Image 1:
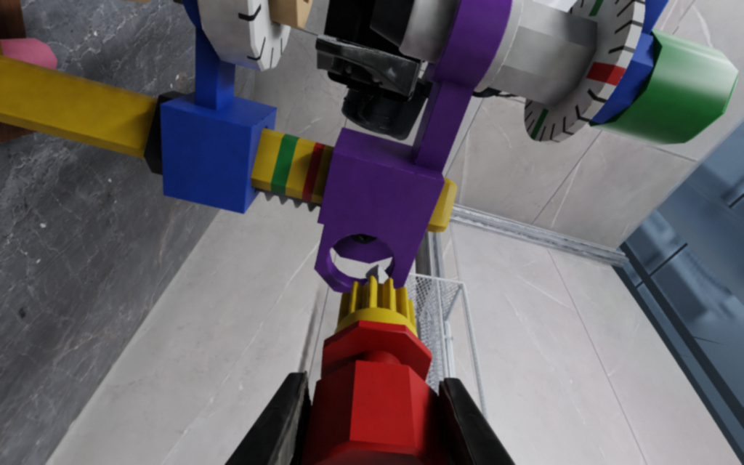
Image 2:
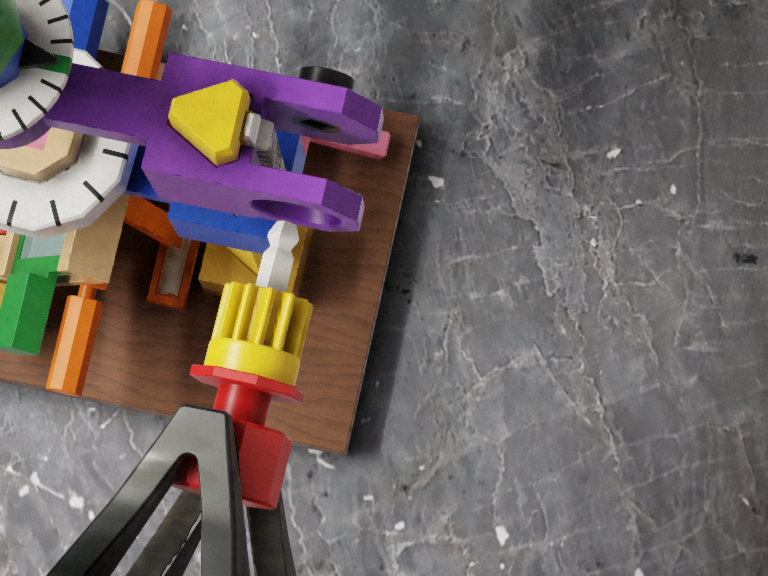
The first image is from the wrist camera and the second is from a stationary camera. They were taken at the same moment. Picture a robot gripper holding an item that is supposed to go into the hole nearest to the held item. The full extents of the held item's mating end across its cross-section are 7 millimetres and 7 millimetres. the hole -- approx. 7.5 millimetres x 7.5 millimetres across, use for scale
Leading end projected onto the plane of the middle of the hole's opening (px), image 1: (378, 231)
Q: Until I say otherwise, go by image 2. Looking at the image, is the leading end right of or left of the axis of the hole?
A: Left
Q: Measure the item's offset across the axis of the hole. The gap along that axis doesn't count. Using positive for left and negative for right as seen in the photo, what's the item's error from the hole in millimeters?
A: +2.3 mm
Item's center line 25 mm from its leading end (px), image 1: (376, 309)
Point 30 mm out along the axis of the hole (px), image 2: (295, 219)
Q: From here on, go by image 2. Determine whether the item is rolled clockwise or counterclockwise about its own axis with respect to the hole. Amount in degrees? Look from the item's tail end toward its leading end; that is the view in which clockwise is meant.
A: 6 degrees clockwise
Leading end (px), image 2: (286, 222)
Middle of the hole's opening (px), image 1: (363, 230)
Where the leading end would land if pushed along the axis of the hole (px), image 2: (310, 118)
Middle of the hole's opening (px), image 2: (316, 124)
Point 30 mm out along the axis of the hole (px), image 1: (360, 265)
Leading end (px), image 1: (377, 269)
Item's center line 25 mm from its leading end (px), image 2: (267, 303)
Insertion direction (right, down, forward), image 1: [0.03, -0.50, 0.86]
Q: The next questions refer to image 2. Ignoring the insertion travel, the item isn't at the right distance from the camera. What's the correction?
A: Move it farther from the camera.
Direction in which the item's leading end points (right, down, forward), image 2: [0.23, -0.96, 0.15]
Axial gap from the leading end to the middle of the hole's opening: 32.5 mm
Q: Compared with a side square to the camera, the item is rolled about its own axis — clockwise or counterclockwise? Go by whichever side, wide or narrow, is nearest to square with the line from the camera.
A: Clockwise
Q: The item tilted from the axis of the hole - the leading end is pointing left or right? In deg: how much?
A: 1 degree right
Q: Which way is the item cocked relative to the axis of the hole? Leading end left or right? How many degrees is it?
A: 1 degree right
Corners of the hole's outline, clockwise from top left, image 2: (299, 122), (311, 119), (333, 127), (321, 129)
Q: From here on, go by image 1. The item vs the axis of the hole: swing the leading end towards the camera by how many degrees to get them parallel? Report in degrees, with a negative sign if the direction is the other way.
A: +1
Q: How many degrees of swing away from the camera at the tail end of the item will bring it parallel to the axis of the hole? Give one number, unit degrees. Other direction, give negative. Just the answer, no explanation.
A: +1
